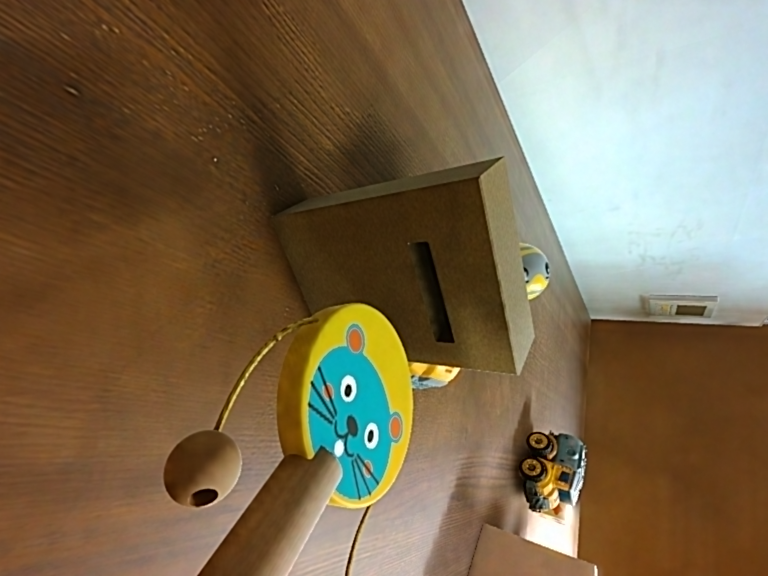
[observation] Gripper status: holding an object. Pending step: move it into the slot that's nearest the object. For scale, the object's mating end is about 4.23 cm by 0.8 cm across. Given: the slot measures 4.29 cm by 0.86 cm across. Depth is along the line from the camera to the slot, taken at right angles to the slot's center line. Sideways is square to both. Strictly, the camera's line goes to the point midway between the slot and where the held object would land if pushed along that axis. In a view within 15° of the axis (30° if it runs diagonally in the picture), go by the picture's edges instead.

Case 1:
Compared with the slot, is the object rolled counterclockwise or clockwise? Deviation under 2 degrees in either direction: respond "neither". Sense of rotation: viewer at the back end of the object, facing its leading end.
counterclockwise

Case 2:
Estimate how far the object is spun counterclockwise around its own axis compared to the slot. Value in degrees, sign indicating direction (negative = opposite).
5

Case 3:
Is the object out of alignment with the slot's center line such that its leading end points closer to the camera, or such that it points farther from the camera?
farther

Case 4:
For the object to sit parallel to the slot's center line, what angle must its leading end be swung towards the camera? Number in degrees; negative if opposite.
7

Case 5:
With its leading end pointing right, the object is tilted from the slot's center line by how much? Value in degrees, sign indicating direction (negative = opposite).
-5

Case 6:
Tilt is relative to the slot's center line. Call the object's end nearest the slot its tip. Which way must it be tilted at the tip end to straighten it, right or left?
right

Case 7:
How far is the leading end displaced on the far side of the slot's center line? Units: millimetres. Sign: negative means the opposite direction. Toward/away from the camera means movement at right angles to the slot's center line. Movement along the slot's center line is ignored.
3.3

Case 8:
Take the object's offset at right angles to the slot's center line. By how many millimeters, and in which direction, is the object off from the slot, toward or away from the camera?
3.3 mm away from the camera
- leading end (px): (391, 343)
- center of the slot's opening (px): (432, 295)
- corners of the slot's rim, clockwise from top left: (406, 243), (428, 241), (455, 343), (435, 341)
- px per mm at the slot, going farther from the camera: 2.1
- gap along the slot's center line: 27.9 mm
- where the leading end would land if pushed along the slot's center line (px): (427, 300)
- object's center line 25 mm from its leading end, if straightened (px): (347, 396)
